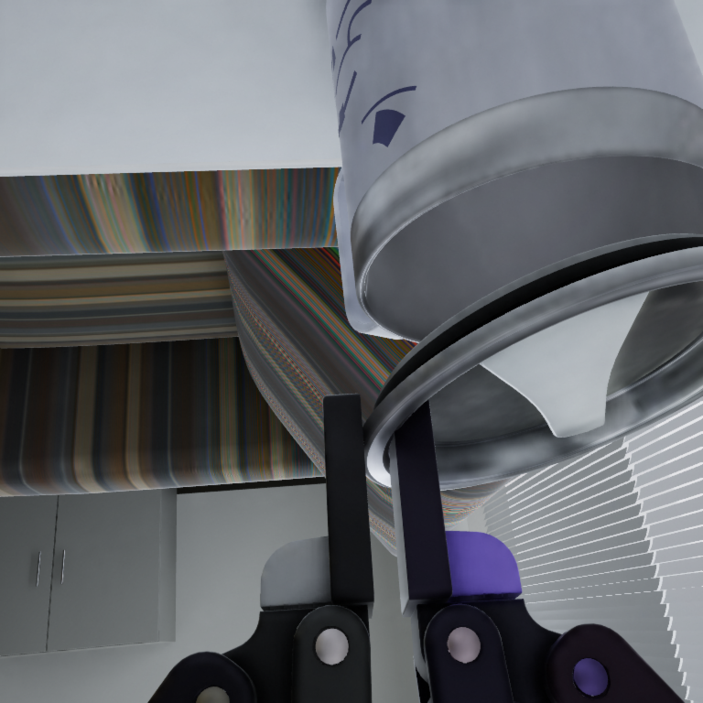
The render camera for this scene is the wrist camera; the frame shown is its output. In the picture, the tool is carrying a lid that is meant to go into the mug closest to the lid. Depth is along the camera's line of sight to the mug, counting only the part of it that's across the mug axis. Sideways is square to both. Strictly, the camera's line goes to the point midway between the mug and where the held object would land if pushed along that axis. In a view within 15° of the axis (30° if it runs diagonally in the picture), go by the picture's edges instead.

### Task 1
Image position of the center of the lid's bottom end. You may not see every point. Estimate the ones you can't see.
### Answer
[554, 357]
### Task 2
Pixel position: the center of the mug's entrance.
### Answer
[542, 274]
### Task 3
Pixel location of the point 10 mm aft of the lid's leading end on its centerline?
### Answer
[574, 398]
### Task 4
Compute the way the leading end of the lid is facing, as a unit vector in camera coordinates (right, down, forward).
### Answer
[-0.28, -0.84, 0.46]
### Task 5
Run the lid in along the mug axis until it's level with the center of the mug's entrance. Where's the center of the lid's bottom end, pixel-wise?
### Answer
[531, 256]
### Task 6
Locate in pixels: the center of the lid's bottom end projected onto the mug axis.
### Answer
[564, 370]
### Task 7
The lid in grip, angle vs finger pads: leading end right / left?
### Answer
Left
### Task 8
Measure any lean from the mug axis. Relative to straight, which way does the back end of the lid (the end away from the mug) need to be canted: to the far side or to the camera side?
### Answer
Far side
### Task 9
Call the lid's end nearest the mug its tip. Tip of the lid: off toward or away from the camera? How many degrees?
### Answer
Away, 2°
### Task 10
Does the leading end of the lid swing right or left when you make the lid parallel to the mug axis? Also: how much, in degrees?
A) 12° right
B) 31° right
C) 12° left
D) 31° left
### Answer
A
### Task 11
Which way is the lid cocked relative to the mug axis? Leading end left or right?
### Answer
Left
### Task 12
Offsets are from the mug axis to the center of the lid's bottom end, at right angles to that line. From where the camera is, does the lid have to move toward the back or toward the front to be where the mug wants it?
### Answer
back
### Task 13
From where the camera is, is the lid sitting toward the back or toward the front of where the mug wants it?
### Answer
front
